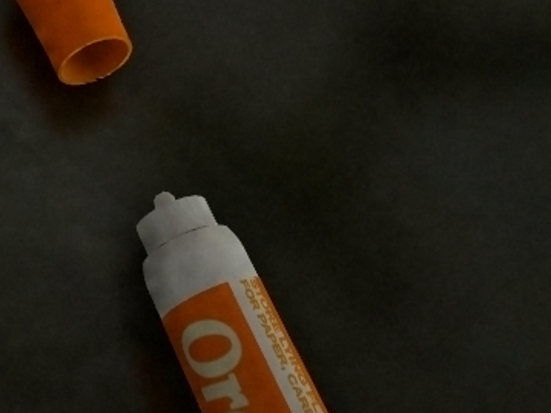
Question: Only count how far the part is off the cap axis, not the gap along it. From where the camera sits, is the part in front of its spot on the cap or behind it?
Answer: in front
